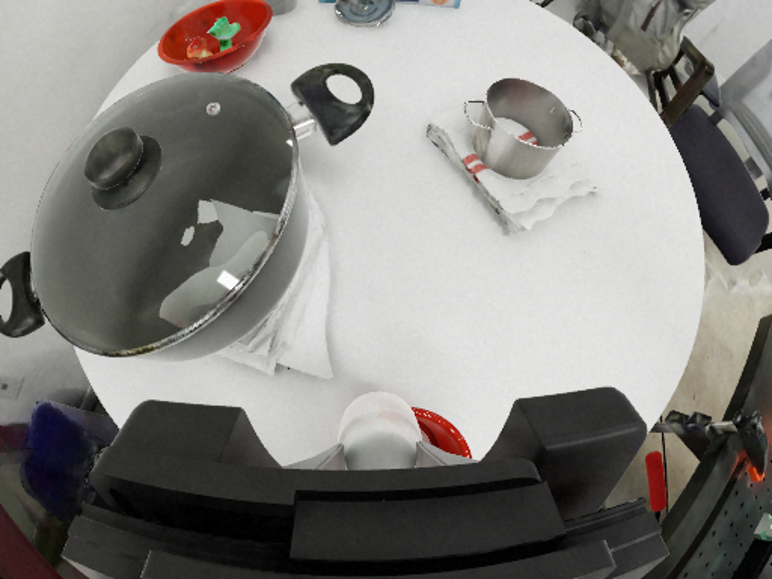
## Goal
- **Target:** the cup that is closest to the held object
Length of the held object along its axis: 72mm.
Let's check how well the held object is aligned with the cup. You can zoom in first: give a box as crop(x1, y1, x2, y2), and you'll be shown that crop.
crop(180, 249, 510, 579)
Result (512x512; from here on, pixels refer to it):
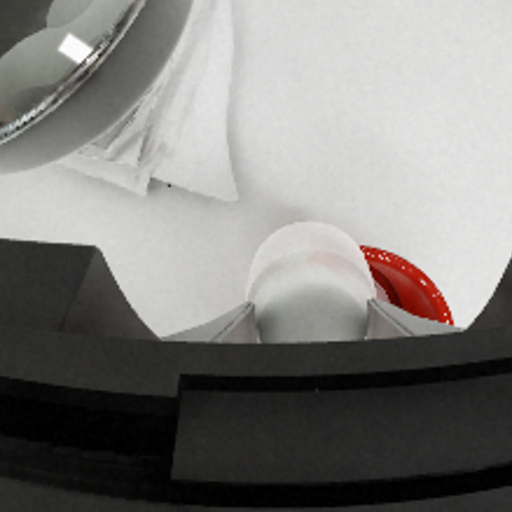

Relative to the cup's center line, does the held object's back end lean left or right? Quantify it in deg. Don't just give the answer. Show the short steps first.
Leading end at (309, 277)
50 mm back along its center line: (312, 326)
If it were straight, that would be at (316, 292)
The difference has a component of 3.7 px left
At about 3.36 px/mm, that's 3.7 / 3.36 = 1.1 mm
Its back end leans asin(1.1 / 50) = 1° that way, so its leading end points right
Final answer: Left, 1°

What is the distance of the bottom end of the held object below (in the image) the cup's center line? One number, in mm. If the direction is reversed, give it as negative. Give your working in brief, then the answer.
Leading end at (309, 277), cup at (351, 352)
Gap along the axis ≈ 13.3 mm
Pushed straight in, it lands at (307, 274)
Its miss has a component of 78.9 px up in the image
Scale that way ≈ 2.35 px/mm
Offset = 78.9 / 2.35 = 33.6 mm
Final answer: -33.6

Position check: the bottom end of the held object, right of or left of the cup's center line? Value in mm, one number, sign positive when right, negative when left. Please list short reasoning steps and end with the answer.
Leading end at (309, 277), cup at (351, 352)
Gap along the axis ≈ 13.3 mm
Pushed straight in, it lands at (307, 274)
Its miss has a component of 43.2 px left
Scale that way ≈ 2.45 px/mm
Offset = 43.2 / 2.45 = 17.6 mm
Final answer: -17.6

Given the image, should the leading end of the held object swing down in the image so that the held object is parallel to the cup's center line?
Yes

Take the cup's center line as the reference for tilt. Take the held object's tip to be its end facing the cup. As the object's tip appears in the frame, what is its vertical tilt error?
Tip tilted up

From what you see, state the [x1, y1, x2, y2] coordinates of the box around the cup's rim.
[250, 256, 447, 442]

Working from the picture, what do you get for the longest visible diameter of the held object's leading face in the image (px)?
117 px

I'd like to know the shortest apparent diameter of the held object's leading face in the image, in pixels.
109 px

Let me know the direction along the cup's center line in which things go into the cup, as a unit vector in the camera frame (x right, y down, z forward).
[-0.06, 0.28, 0.96]

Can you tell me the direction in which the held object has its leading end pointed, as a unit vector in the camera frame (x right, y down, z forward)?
[-0.04, 0.08, 1.00]

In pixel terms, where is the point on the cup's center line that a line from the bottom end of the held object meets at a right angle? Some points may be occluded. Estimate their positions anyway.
(354, 360)

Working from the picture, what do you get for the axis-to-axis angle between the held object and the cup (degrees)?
12°
